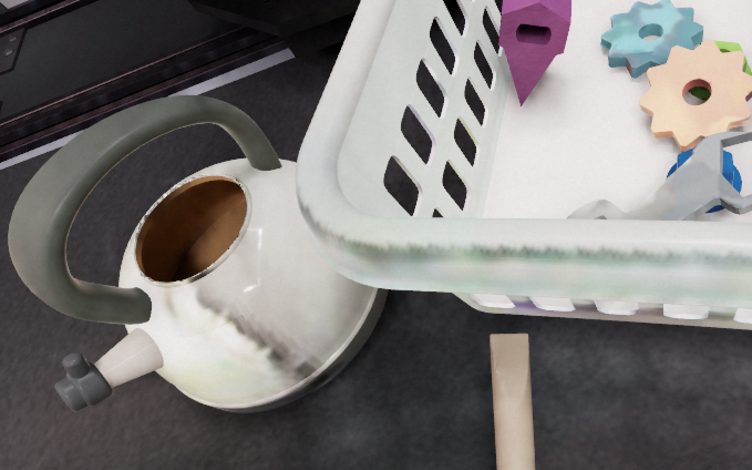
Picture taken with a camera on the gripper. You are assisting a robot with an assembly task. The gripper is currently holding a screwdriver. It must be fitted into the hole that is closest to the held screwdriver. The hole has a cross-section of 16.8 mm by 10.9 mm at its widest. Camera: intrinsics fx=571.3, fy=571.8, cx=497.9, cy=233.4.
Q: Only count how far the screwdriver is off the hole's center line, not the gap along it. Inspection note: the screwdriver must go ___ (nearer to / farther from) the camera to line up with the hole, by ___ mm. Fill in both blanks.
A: Farther from, 2.0 mm

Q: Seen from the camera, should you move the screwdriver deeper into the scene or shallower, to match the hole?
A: Deeper

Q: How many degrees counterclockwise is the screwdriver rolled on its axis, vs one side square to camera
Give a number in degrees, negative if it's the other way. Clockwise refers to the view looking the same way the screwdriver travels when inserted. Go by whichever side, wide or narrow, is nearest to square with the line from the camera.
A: -8

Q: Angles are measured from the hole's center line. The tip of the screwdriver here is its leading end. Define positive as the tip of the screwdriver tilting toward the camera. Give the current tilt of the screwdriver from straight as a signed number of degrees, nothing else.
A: 5

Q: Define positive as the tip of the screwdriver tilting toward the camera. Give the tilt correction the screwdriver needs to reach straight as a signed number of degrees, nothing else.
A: -5

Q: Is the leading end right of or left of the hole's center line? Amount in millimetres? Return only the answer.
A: left, 0.4 mm

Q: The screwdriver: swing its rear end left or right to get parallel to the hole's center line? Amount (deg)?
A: left, 7 degrees

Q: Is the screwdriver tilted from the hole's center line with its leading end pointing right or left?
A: left

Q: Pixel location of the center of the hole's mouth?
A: [533, 34]

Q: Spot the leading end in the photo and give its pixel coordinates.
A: [508, 334]

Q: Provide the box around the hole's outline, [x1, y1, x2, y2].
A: [516, 23, 551, 45]

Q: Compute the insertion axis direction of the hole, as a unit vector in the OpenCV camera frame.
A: [0.08, -0.87, 0.49]

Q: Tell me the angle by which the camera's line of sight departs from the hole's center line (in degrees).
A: 41 degrees

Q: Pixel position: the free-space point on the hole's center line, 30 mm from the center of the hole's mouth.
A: [529, 81]

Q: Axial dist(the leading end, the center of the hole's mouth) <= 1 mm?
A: no

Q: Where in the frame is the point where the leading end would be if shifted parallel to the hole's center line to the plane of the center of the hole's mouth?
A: [532, 31]

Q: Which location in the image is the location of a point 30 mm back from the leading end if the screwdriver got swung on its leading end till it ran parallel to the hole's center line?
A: [501, 424]
